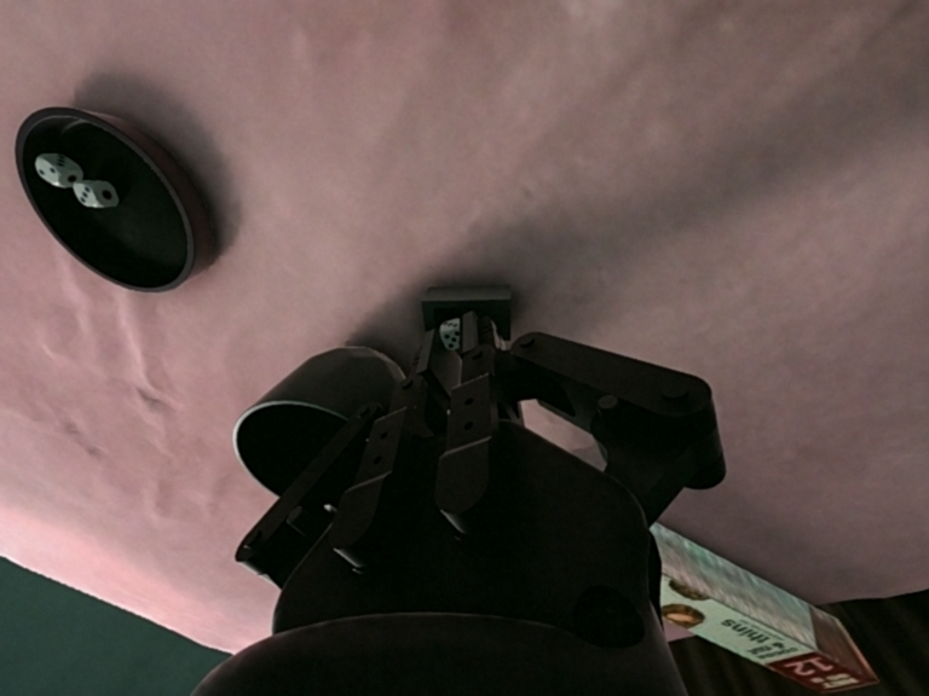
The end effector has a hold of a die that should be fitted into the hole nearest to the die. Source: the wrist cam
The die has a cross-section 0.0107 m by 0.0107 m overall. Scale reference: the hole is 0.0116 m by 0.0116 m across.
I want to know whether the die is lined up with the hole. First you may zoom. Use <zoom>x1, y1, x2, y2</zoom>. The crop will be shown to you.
<zoom>390, 250, 520, 380</zoom>
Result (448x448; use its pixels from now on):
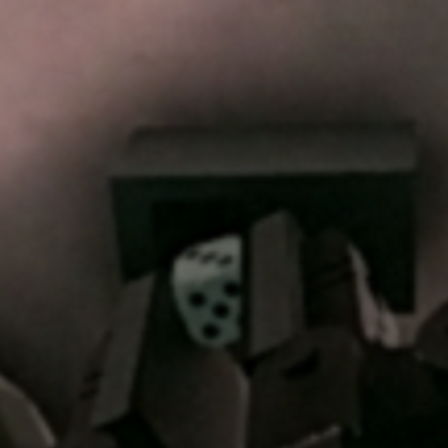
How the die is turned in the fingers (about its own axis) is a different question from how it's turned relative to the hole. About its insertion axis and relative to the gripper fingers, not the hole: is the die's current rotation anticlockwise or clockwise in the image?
clockwise
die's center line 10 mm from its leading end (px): [221, 307]
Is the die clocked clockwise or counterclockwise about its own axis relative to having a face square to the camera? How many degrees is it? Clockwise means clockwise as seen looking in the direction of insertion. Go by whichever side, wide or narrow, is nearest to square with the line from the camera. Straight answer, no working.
counterclockwise, 23.4°
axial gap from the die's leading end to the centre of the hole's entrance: 3.9 mm
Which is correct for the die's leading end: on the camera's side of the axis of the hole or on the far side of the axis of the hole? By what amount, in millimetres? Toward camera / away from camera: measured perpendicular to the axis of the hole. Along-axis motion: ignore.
far side, 0.9 mm
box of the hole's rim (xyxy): [156, 205, 244, 281]
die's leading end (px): [223, 272]
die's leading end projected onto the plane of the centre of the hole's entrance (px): [227, 259]
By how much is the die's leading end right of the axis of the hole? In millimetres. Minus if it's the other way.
+4.3
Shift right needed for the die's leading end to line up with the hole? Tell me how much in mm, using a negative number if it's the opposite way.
-4.3
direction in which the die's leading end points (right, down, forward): [0.01, -0.52, 0.85]
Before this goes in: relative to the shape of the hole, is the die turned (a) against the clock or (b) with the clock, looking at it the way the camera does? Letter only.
a
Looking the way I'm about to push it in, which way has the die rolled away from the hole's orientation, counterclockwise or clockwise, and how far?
Counterclockwise, 15.1°.
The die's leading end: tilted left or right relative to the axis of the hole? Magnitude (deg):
left, 6.4°
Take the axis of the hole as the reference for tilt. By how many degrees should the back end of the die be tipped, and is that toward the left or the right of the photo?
6.4°, toward the left.
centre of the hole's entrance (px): [201, 244]
